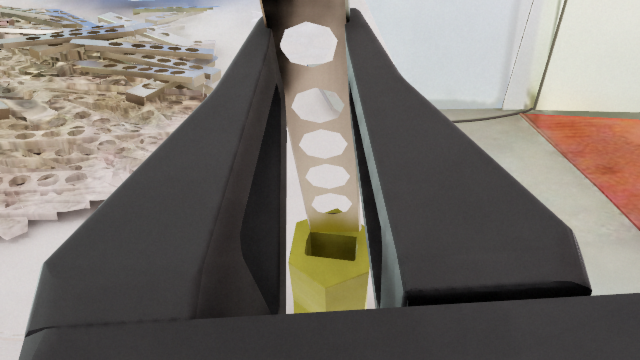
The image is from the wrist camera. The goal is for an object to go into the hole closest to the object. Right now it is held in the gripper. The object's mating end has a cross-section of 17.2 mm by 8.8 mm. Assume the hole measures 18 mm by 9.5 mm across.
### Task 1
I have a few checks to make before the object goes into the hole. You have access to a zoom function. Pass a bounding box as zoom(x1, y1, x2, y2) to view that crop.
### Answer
zoom(230, 100, 430, 300)
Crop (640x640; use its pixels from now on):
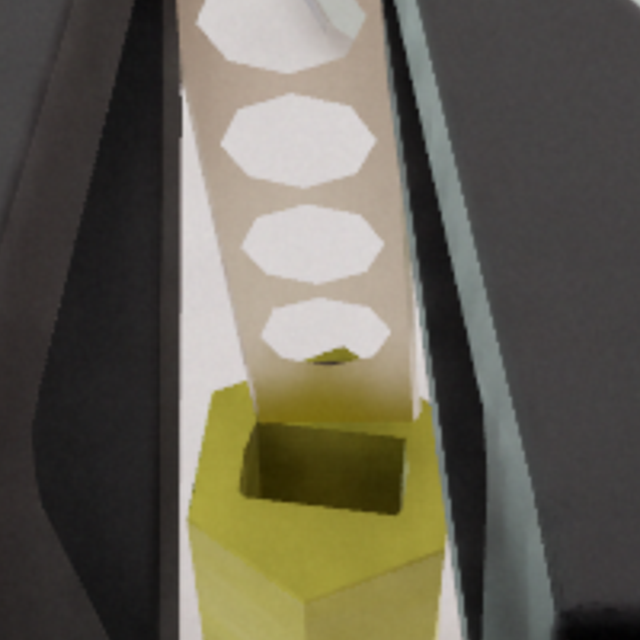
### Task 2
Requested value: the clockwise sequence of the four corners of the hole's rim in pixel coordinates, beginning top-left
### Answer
(249, 419), (411, 438), (402, 516), (236, 496)
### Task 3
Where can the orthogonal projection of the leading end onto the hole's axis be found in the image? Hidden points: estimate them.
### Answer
(324, 422)
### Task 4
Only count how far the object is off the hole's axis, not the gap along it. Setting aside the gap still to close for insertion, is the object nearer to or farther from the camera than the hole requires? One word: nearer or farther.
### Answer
farther
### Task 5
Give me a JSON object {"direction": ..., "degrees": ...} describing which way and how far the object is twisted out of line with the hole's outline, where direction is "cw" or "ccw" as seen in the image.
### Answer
{"direction": "ccw", "degrees": 6}
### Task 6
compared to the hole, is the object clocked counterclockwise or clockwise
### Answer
counterclockwise
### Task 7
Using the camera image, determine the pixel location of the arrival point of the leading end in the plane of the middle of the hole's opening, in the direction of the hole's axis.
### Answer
(337, 439)
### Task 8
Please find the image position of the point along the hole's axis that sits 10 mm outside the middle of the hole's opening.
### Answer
(324, 420)
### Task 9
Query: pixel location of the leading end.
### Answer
(338, 393)
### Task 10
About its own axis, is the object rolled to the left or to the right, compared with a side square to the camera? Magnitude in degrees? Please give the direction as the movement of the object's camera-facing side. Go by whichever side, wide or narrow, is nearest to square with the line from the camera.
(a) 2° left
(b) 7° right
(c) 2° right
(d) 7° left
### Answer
d
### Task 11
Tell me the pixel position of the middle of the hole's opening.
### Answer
(324, 467)
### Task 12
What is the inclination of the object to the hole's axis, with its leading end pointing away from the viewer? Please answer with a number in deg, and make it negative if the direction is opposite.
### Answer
0
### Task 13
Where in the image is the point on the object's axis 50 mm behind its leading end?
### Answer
(299, 83)
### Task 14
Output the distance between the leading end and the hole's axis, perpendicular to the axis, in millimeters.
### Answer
3.7 mm
